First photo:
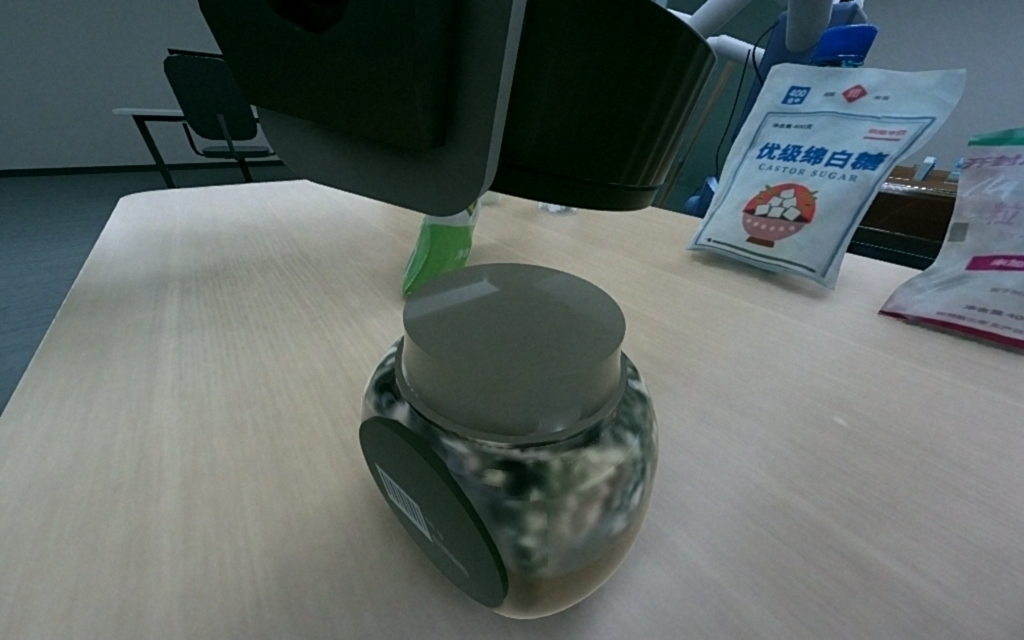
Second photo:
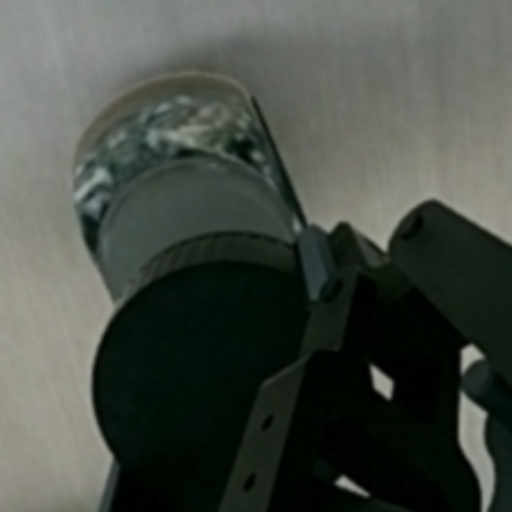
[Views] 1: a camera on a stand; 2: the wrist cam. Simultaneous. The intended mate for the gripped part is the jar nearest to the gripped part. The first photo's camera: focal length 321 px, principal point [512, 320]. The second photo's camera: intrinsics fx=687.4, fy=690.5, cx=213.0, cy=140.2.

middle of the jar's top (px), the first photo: [515, 305]
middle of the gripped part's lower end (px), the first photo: [491, 148]
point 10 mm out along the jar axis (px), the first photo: [517, 269]
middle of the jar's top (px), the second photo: [200, 273]
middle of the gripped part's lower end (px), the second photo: [235, 352]
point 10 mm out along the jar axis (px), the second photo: [202, 291]
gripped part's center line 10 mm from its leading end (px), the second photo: [233, 373]
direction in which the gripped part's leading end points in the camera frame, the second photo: [0.07, -0.19, 0.98]
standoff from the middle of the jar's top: 35.5 mm
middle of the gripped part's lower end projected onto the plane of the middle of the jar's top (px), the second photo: [221, 278]
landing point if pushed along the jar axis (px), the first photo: [489, 306]
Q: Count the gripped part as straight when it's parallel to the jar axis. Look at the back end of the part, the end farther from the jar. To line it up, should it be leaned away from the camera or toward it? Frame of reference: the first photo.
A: Away
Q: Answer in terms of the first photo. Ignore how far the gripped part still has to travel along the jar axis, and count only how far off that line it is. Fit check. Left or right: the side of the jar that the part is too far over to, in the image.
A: Left
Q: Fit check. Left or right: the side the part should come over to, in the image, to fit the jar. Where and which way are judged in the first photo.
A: Right
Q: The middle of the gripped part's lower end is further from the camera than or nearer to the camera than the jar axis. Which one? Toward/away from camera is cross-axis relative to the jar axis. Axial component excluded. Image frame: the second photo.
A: further
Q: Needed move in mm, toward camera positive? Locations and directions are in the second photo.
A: 3.0 mm
